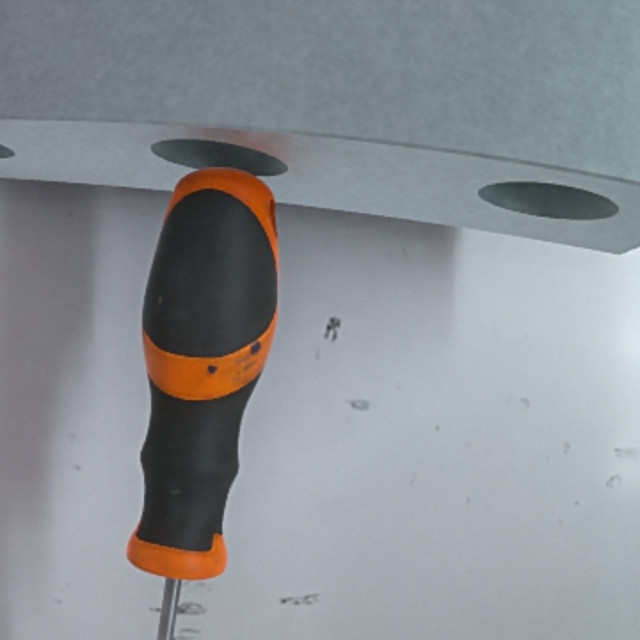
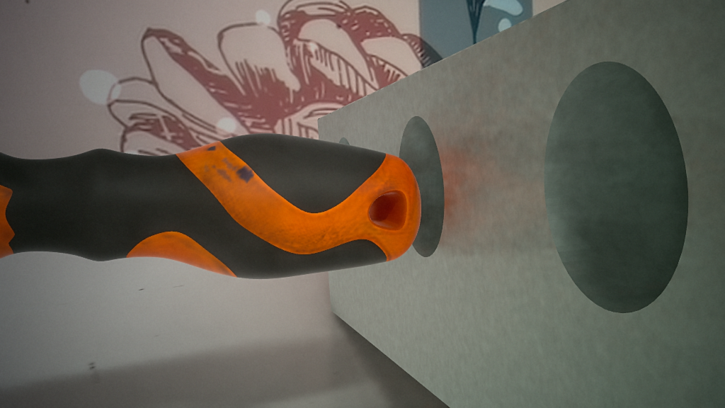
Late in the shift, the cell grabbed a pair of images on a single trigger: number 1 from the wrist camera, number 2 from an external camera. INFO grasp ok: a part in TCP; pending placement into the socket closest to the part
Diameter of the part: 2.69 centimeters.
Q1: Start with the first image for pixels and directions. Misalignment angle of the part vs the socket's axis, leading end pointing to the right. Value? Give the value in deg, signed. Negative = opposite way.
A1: -1
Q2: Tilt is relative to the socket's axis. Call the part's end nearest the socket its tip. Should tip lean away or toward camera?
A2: toward
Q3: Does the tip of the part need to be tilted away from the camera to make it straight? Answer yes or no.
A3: no
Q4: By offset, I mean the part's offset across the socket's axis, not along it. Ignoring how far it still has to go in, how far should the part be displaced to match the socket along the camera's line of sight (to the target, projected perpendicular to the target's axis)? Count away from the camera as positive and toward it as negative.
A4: -3.5 mm
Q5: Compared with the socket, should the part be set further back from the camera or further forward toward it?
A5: Further forward
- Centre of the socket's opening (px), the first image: [218, 159]
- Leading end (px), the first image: [227, 171]
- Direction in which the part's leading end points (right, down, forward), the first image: [0.14, -0.99, 0.05]
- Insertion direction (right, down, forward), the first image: [0.16, -0.99, -0.04]
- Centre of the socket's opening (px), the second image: [419, 186]
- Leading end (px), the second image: [414, 207]
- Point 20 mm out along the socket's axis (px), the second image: [320, 194]
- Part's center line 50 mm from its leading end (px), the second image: [150, 208]
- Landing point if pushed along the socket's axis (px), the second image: [422, 207]
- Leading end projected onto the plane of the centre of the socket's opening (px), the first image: [229, 164]
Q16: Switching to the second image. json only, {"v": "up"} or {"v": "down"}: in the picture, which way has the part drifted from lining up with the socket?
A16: {"v": "down"}
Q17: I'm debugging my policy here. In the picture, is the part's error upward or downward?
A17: Downward
